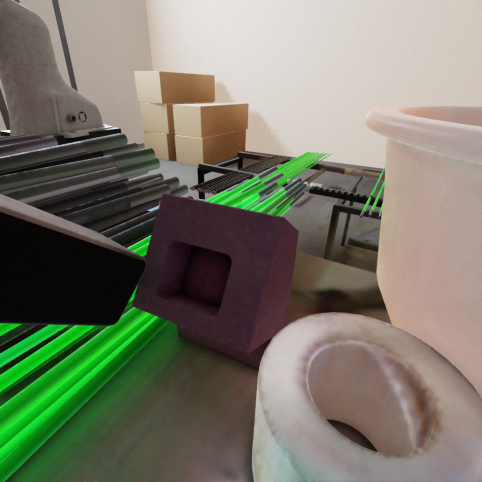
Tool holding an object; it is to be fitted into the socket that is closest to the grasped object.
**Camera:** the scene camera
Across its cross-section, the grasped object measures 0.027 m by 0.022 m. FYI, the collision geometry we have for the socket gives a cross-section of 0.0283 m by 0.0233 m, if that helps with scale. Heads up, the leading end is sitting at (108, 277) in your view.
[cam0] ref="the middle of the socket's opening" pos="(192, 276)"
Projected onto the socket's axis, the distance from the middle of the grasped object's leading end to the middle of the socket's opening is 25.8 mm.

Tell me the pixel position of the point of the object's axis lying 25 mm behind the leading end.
(28, 259)
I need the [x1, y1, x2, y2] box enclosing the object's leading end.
[67, 233, 152, 327]
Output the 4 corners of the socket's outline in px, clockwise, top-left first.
(170, 238), (233, 256), (216, 318), (155, 295)
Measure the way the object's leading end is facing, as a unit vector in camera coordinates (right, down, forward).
[0.34, 0.28, 0.90]
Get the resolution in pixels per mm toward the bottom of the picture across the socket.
2.7
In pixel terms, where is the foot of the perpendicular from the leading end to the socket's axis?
(148, 275)
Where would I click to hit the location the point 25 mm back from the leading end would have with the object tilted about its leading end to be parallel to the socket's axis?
(24, 275)
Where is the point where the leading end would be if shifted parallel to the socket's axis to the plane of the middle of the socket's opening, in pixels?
(158, 277)
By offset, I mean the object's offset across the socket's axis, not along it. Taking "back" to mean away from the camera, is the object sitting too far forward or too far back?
too far back
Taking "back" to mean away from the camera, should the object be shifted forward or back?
forward
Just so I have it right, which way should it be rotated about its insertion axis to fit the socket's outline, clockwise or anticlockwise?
Anticlockwise
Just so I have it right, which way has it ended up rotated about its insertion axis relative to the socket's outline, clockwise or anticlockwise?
Clockwise
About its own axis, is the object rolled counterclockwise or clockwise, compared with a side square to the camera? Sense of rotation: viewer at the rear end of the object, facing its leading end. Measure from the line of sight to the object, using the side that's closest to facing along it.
Clockwise
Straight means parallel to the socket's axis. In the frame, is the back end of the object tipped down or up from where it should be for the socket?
up
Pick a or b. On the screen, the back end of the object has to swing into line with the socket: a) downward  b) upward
a
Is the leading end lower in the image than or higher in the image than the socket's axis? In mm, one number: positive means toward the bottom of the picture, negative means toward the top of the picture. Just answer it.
0.8
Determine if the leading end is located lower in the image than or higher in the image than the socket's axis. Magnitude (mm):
Lower, 0.8 mm
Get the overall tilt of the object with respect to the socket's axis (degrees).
9°
